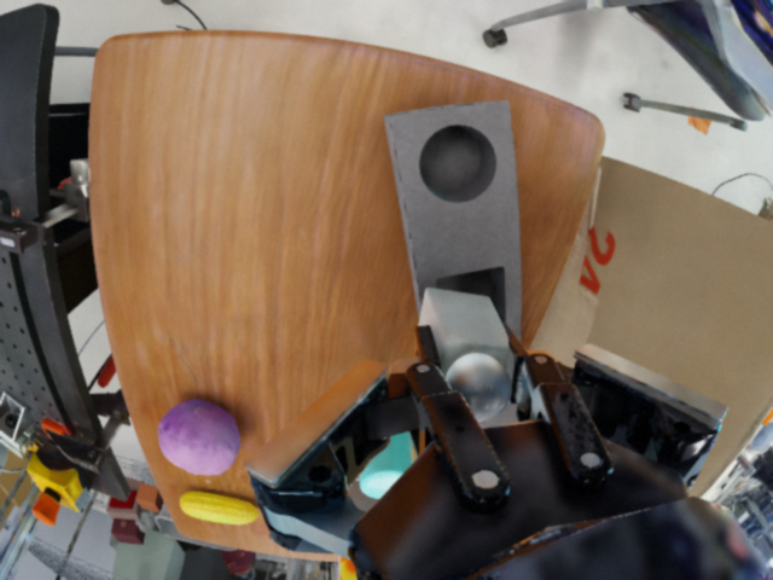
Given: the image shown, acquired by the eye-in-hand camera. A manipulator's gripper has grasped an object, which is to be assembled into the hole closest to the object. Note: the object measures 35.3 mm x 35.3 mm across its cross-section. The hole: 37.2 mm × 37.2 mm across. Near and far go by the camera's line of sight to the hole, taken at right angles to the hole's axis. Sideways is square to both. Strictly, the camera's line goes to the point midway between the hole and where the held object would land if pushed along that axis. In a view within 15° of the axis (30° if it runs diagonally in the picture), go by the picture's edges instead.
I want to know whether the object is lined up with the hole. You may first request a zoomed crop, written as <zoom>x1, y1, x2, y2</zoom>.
<zoom>350, 250, 620, 520</zoom>
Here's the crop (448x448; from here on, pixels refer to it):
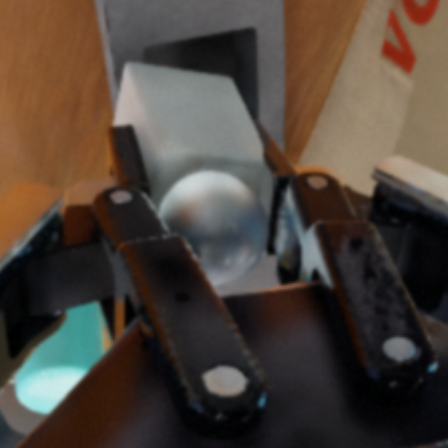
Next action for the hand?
Swing the object's rear end 10° farther from the camera, pivoting on its leading end. Twist it 19° counterclockwise, as seen from its rear end. Move the object 14.9 mm right and 2.2 mm closer to the camera. Then slide it straight in.
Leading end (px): (168, 119)
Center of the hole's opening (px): (204, 87)
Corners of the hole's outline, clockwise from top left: (142, 47), (256, 26), (258, 123), (154, 145)
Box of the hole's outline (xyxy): [142, 26, 258, 145]
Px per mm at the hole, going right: 3.1
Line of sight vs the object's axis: 24°
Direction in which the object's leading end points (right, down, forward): [0.01, -0.29, 0.96]
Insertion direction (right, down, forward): [-0.06, -0.45, 0.89]
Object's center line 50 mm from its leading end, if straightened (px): (207, 221)
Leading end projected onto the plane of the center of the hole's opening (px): (165, 112)
